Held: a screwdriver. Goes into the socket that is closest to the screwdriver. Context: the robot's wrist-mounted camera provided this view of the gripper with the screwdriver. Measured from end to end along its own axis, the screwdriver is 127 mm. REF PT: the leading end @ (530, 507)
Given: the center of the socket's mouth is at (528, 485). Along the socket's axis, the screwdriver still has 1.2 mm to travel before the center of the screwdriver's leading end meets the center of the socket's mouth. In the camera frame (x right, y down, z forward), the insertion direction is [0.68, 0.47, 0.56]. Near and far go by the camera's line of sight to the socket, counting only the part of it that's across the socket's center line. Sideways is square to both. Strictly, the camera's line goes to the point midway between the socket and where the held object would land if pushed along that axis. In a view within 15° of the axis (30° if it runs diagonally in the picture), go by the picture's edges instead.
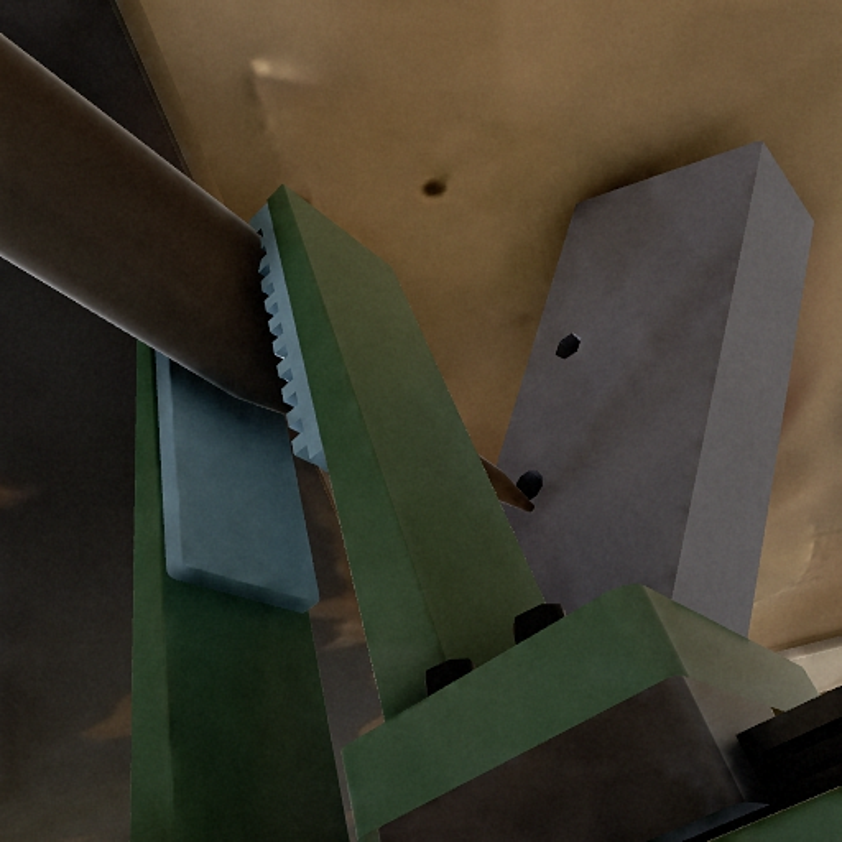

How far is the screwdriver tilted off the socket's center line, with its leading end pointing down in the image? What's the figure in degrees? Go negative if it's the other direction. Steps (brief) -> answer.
Leading end at (530, 507)
50 mm back along its center line: (350, 386)
If it were straight, that would be at (349, 385)
The difference has a component of 0.2 px up in the image
At about 6.06 px/mm, that's 0.2 / 6.06 = 0.0 mm
Its tail end leans asin(0.0 / 50) = 0° that way
So: 0

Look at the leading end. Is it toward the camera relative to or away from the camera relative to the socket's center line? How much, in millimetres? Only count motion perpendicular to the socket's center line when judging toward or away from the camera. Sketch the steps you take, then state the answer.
Leading end at (530, 507), socket at (528, 485)
Gap along the axis ≈ 1.2 mm
Pushed straight in, it lands at (534, 510)
Its miss has a component of 18.4 px toward the camera
Scale that way ≈ 3.44 px/mm
Offset = 18.4 / 3.44 = 5.3 mm
So: Toward, 5.3 mm

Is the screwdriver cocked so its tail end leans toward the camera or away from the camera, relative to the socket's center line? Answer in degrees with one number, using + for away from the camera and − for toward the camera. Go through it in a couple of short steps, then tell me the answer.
Leading end at (530, 507)
50 mm back along its center line: (350, 386)
If it were straight, that would be at (349, 385)
The difference has a component of 1.7 px toward the camera
At about 2.91 px/mm, that's 1.7 / 2.91 = 0.6 mm
Its tail end leans asin(0.6 / 50) = 1° that way, so its leading end points away from the camera
So: -1

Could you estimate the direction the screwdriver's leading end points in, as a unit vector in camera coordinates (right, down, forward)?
[0.67, 0.47, 0.57]

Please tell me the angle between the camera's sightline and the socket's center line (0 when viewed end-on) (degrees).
46 degrees
